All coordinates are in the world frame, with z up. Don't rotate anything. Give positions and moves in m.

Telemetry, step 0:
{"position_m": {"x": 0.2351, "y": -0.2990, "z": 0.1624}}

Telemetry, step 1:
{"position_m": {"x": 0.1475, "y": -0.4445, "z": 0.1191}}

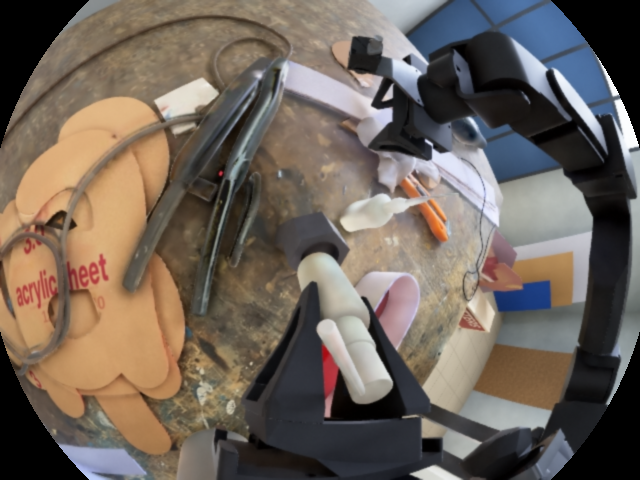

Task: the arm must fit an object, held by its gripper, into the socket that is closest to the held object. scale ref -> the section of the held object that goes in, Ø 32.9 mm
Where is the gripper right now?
{"x": 0.1475, "y": -0.4445, "z": 0.1191}

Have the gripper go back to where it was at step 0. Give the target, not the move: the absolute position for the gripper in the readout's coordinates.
{"x": 0.2351, "y": -0.2990, "z": 0.1624}
